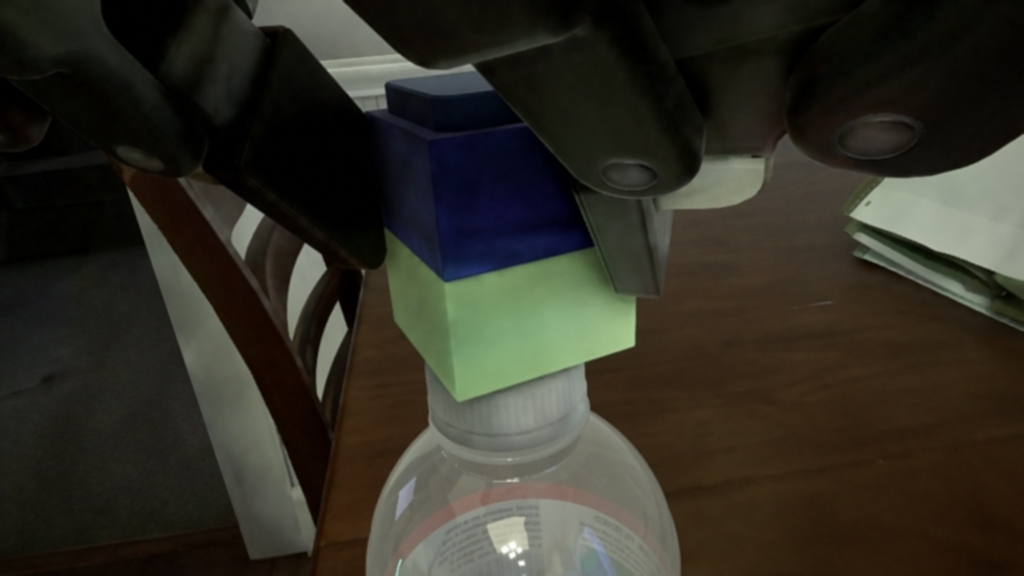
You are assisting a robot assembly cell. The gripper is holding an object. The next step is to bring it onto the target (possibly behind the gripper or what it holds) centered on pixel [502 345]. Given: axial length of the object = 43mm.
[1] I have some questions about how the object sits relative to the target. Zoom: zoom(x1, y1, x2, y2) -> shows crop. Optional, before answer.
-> zoom(250, 30, 700, 480)
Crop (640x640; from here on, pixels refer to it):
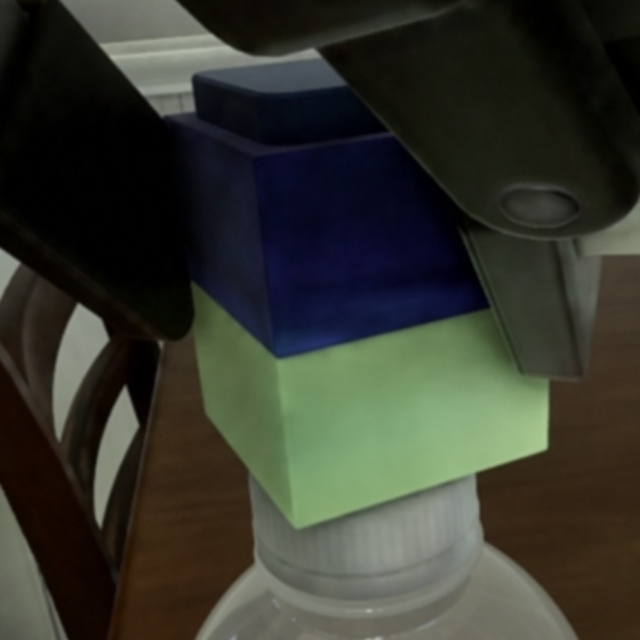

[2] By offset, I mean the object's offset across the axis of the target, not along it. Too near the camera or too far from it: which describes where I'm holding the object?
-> Too far from it.

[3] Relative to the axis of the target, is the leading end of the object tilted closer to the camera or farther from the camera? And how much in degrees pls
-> closer, 1°

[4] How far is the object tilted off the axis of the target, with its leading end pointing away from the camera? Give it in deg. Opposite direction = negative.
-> -1

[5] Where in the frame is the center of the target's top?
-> (359, 449)

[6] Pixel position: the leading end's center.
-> (366, 431)

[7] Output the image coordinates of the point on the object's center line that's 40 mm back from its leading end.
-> (343, 98)

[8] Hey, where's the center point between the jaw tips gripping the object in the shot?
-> (366, 285)

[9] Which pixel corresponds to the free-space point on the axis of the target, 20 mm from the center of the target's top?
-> (345, 295)

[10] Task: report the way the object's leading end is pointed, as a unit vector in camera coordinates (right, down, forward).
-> [0.06, 0.91, 0.40]

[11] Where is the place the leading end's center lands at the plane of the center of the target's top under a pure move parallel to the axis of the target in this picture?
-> (367, 439)

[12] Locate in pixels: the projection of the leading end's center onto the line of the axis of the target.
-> (359, 440)
